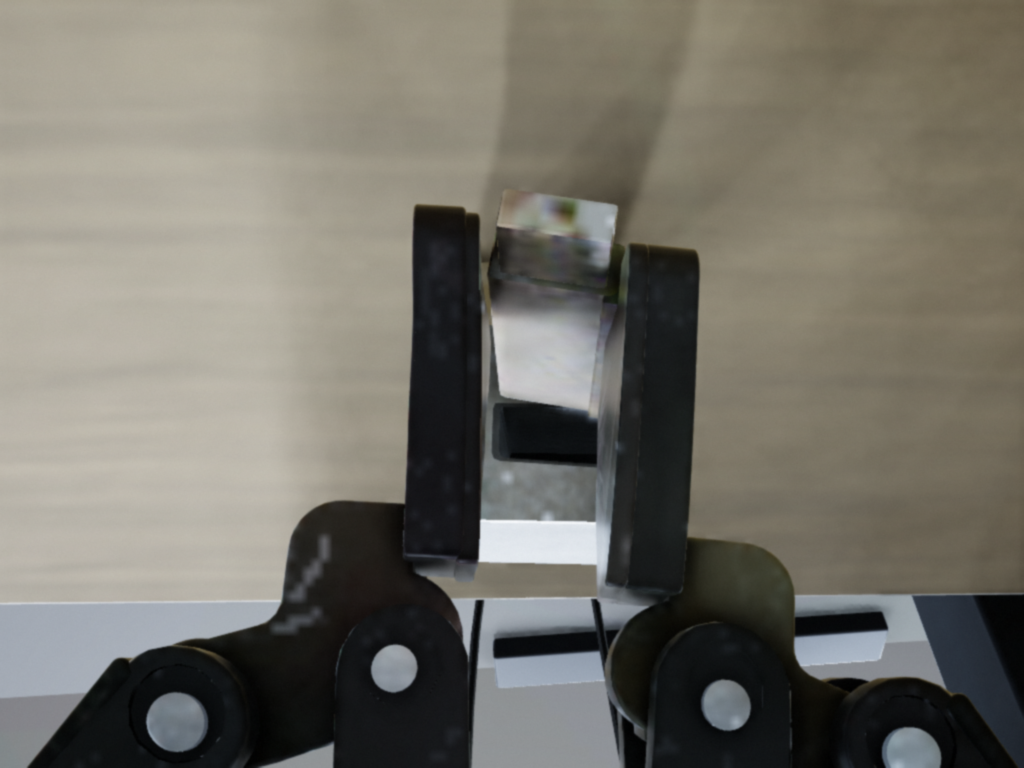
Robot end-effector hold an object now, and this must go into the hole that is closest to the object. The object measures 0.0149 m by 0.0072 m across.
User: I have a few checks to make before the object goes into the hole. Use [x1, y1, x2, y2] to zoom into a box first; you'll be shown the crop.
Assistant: [390, 170, 680, 460]
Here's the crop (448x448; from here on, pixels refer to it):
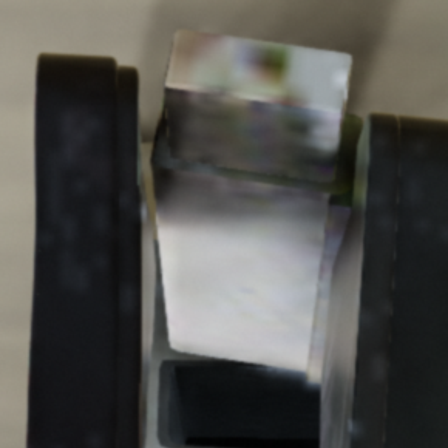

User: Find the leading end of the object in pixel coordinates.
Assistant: [252, 336]

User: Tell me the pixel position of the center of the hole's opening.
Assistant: [254, 409]

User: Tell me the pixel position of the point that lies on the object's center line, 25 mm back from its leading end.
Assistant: [255, 235]

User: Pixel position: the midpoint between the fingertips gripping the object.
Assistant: [257, 110]

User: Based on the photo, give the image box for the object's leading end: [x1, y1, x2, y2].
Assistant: [170, 288, 334, 382]

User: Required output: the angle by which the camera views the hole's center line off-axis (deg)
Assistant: 14 degrees

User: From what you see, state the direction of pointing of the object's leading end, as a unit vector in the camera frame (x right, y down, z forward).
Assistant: [0.02, 0.32, 0.95]

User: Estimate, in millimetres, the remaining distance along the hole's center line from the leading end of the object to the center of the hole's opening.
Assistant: Can't tell exactly when looking along the axis: probably 0 to 14 mm. A look from the side would help.

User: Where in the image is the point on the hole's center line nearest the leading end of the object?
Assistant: [254, 400]

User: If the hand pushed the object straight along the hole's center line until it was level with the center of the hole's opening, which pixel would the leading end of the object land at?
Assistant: [252, 345]

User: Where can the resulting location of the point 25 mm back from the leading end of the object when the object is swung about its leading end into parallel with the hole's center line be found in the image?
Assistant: [248, 245]

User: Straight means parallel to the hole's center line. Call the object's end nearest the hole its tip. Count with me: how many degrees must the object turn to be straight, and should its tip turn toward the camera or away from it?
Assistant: 2 degrees, away from the camera.

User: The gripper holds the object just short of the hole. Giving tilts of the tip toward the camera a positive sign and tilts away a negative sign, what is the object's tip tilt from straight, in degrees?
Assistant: +2°

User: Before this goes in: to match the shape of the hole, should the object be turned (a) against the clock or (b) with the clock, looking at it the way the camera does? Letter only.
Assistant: a

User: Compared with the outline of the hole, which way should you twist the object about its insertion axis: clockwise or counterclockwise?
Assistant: Twist it counterclockwise.

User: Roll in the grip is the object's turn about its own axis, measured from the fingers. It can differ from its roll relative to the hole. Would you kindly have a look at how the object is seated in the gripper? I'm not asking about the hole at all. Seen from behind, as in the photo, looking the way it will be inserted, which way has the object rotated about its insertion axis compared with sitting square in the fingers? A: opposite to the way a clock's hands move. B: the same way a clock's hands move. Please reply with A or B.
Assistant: B

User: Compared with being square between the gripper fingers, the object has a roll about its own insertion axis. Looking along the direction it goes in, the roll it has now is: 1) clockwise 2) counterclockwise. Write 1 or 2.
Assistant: 1

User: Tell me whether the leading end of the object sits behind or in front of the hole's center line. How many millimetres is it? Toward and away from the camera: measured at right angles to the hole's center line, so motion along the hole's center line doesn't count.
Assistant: Behind, 6.2 mm

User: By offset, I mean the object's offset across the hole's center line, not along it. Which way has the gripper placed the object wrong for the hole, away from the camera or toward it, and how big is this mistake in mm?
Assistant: Away from the camera, 6.2 mm.

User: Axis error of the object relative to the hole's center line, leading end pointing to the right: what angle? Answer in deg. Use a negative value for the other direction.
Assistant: -1
